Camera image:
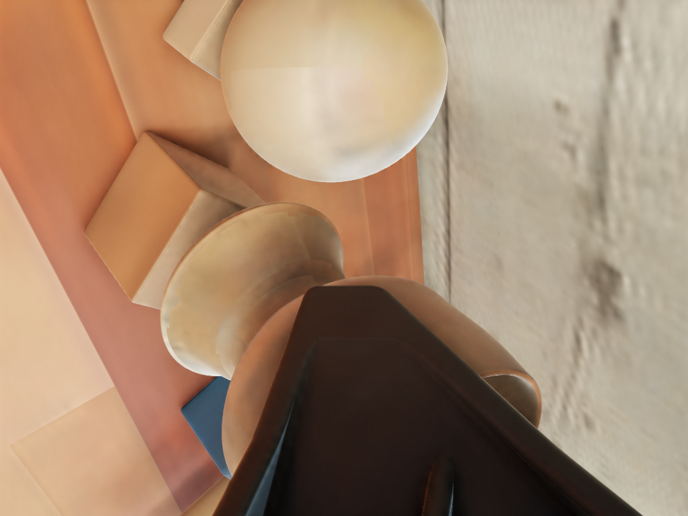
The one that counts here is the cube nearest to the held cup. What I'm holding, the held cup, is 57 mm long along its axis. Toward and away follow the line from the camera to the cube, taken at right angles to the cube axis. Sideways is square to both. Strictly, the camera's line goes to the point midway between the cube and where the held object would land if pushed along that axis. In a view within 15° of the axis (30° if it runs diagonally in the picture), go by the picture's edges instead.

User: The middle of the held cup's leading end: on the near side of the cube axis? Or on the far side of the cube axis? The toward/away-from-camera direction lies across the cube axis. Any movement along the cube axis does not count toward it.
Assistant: near side
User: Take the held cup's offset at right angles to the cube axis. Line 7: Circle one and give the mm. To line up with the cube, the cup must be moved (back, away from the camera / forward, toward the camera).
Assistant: Back, away from the camera, 5.8 mm
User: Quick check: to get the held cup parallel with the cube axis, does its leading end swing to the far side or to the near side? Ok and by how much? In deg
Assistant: 0 degrees
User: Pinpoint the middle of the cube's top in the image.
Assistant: (214, 263)
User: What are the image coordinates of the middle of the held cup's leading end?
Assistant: (252, 287)
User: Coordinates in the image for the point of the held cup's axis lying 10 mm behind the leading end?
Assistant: (277, 316)
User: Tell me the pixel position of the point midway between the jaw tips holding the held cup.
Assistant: (377, 377)
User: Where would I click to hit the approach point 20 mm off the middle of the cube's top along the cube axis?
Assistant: (259, 314)
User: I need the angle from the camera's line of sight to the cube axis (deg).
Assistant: 44
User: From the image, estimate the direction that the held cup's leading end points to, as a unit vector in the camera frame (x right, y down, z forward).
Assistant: [-0.56, -0.53, 0.64]
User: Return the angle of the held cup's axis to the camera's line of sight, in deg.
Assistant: 47
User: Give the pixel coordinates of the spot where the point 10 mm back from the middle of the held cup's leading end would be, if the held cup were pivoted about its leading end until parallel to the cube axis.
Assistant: (278, 315)
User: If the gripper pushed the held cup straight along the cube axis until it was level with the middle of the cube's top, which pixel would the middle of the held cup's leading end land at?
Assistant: (211, 241)
